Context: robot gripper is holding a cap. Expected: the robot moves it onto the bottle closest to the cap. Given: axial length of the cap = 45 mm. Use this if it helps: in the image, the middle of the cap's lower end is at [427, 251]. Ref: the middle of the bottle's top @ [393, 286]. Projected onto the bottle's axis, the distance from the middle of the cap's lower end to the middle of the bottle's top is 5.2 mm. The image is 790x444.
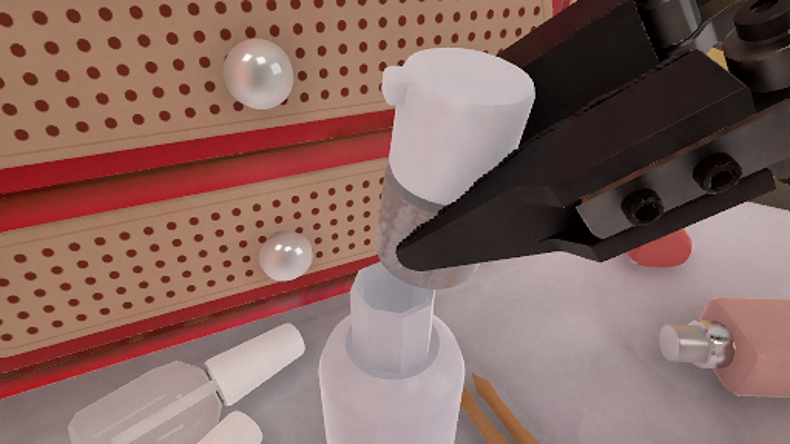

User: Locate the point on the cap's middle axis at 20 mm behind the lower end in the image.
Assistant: [443, 184]
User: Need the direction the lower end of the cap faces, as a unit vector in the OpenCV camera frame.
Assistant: [-0.12, 0.74, 0.66]
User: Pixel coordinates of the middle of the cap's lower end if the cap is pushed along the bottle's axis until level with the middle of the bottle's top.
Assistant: [426, 267]
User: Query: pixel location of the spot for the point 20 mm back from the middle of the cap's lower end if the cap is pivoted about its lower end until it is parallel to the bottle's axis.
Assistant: [432, 177]
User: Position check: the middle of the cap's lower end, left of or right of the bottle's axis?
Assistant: right
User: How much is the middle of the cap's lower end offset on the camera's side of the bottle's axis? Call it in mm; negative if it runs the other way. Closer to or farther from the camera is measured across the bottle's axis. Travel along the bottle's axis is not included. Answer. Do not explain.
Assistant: -7.3
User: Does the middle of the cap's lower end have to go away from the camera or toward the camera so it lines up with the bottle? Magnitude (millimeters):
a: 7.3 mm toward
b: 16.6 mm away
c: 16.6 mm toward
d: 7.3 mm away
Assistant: a
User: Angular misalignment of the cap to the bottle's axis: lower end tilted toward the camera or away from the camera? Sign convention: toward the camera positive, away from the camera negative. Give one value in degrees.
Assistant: -7
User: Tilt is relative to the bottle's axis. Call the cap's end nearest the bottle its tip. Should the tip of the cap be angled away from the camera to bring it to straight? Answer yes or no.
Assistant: no
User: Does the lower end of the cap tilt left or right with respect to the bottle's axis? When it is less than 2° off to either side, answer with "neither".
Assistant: left
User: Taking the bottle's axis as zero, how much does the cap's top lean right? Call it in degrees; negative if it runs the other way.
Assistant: 6
